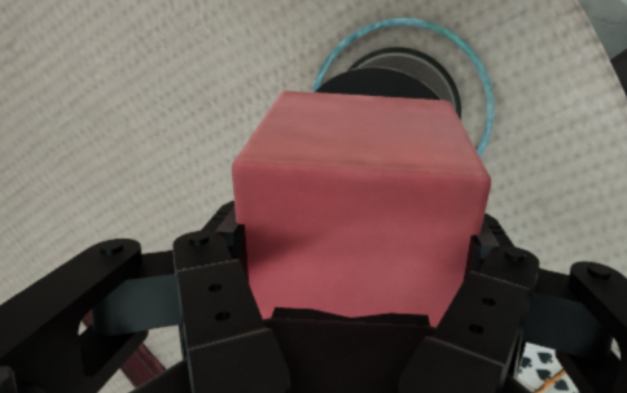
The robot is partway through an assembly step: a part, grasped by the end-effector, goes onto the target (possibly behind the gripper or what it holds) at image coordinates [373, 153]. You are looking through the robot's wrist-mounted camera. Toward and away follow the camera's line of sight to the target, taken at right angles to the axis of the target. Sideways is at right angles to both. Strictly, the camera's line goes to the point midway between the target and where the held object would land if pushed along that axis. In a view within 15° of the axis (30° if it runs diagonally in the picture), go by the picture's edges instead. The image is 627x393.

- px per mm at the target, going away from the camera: 1.9
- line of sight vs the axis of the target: 20.3 deg
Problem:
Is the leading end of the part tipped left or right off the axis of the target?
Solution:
left
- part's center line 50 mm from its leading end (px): (355, 237)
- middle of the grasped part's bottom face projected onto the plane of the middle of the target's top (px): (371, 150)
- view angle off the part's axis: 26.3 deg
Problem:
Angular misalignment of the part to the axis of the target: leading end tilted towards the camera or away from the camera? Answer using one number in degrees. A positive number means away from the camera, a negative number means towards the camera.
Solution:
-0.8
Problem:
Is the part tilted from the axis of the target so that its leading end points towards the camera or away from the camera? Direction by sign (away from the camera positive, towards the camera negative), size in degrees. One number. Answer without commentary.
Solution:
-0.8
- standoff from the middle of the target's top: 29 mm
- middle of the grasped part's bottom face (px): (359, 170)
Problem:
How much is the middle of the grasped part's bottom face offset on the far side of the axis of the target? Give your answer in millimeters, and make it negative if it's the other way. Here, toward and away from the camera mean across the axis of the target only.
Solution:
0
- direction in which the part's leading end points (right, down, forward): [0.01, -0.39, 0.92]
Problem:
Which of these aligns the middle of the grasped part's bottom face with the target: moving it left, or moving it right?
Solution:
right
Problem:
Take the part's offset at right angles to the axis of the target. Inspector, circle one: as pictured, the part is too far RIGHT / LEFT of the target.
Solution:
Left
